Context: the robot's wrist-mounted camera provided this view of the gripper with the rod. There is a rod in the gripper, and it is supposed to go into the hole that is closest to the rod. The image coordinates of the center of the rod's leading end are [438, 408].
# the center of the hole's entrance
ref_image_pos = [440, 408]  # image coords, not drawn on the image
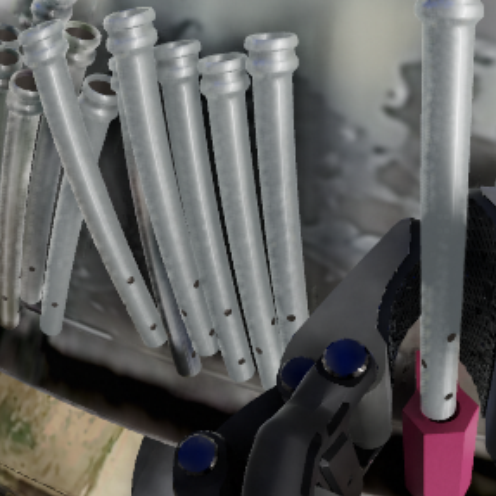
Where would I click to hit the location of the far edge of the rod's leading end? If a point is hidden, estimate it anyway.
[438, 395]
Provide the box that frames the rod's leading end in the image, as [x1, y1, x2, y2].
[420, 395, 455, 421]
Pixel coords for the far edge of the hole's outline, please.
[441, 393]
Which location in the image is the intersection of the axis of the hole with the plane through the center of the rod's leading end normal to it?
[441, 403]
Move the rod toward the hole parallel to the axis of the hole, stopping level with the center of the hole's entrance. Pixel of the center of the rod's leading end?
[438, 412]
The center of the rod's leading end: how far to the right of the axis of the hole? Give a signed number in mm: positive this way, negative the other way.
-0.9
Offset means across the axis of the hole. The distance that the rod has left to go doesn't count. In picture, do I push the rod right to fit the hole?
Yes
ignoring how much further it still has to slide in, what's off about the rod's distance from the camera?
it's too close
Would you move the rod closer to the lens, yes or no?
No
